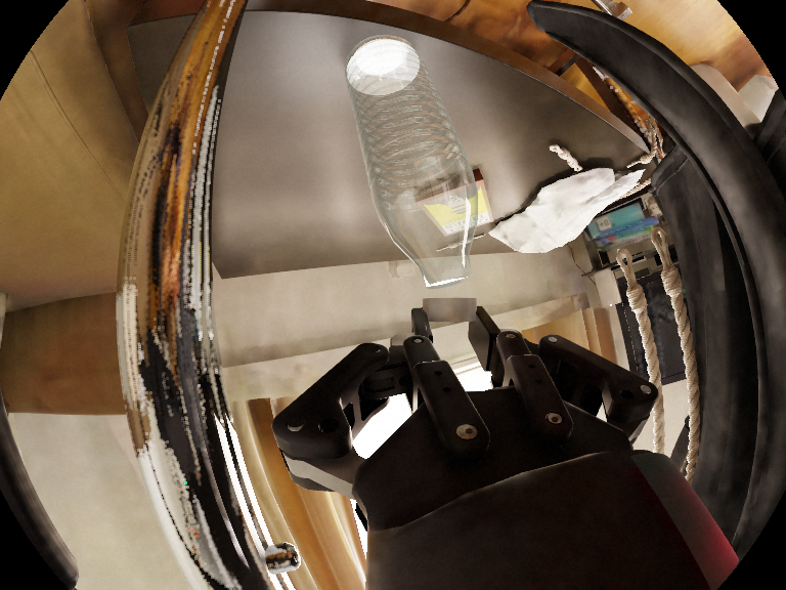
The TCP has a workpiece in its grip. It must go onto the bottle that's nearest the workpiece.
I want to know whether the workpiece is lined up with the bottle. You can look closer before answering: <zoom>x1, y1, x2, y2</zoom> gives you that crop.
<zoom>400, 240, 510, 350</zoom>
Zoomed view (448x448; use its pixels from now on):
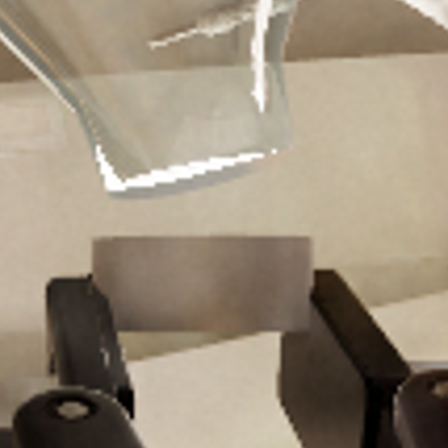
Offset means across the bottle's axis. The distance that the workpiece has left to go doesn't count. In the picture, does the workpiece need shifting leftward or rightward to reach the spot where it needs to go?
It needs shifting rightward.
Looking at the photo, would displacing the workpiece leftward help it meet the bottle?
No
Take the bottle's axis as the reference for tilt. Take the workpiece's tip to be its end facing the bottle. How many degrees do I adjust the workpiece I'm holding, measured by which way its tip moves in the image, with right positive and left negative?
-13.9°
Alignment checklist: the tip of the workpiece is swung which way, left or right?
right
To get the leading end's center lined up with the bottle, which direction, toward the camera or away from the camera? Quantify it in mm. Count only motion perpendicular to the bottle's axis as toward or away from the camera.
Unclear from this view: probably between 16.0 mm toward and 3.0 mm toward. I'd look again from closer, or from another side.
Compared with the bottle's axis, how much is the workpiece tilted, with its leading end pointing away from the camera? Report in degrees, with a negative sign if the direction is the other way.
-5.4
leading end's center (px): [201, 238]
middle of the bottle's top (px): [202, 172]
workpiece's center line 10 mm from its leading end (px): [202, 313]
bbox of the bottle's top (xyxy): [107, 140, 296, 200]
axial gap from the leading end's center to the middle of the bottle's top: 7.5 mm
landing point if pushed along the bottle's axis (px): [188, 185]
